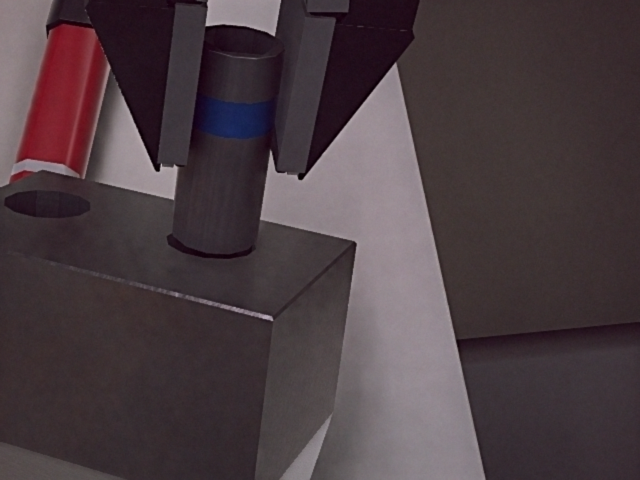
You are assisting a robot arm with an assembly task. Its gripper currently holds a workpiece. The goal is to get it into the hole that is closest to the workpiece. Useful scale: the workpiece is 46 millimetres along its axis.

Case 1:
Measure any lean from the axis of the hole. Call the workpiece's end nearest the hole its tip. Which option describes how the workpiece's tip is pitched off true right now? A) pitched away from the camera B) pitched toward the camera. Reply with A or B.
A

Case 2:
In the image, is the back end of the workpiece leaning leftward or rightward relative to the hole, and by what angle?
Rightward, 2°

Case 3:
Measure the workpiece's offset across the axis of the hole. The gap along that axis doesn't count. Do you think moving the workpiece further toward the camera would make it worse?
Yes

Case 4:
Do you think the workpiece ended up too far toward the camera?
Yes
